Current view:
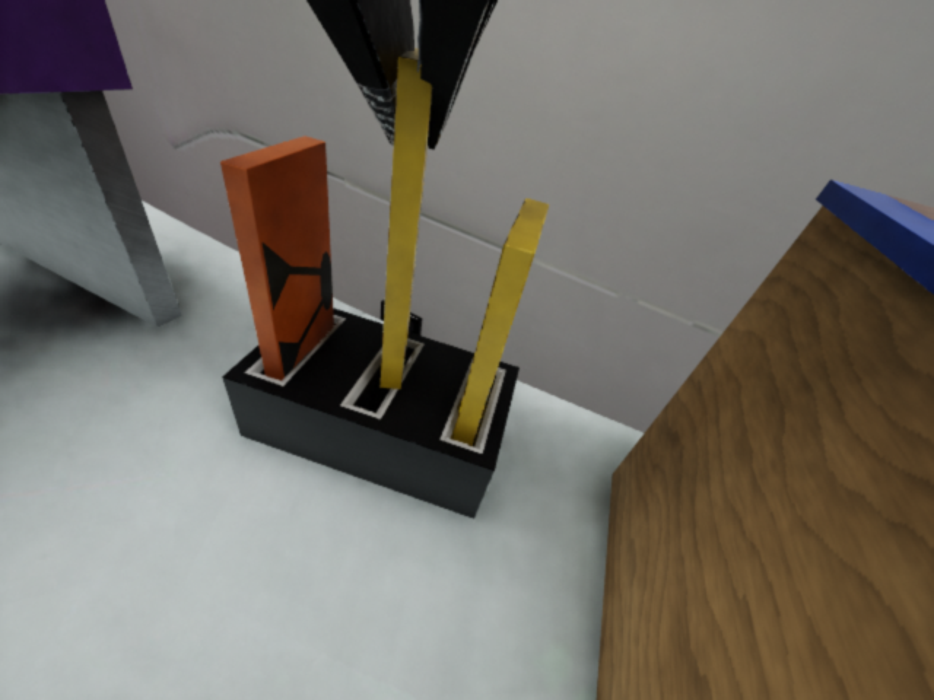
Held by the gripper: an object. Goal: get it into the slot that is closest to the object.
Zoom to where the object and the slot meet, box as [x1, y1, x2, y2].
[80, 0, 600, 520]
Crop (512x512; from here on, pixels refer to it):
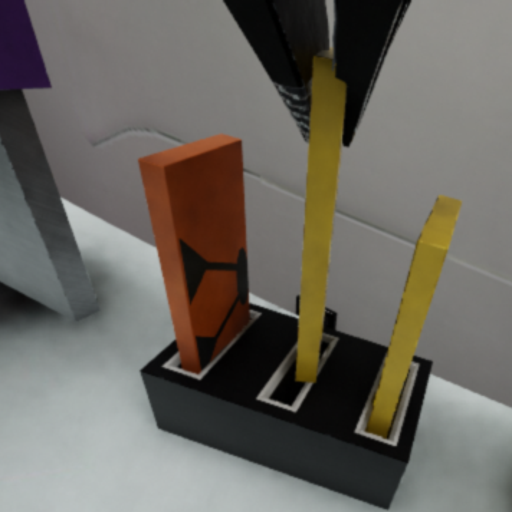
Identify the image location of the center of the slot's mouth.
(302,365)
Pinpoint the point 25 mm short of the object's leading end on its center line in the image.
(315,296)
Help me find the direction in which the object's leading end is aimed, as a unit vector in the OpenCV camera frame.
[-0.18, 0.76, 0.63]
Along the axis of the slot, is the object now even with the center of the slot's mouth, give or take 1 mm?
yes
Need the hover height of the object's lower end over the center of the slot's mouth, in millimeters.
1
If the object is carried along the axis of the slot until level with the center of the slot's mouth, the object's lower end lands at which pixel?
(310,351)
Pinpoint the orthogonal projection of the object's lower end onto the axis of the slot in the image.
(302,364)
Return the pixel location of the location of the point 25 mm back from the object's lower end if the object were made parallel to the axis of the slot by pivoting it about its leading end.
(315,296)
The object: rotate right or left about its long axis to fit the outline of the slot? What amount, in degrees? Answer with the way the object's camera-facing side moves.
17 degrees left
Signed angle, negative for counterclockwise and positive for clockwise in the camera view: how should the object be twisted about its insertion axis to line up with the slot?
17°
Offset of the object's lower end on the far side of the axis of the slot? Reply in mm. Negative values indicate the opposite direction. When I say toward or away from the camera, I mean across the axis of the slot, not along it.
8
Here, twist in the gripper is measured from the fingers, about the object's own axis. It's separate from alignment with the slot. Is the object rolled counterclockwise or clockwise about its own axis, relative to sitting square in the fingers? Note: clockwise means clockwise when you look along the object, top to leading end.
counterclockwise
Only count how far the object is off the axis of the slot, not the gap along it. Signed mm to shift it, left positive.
3 mm
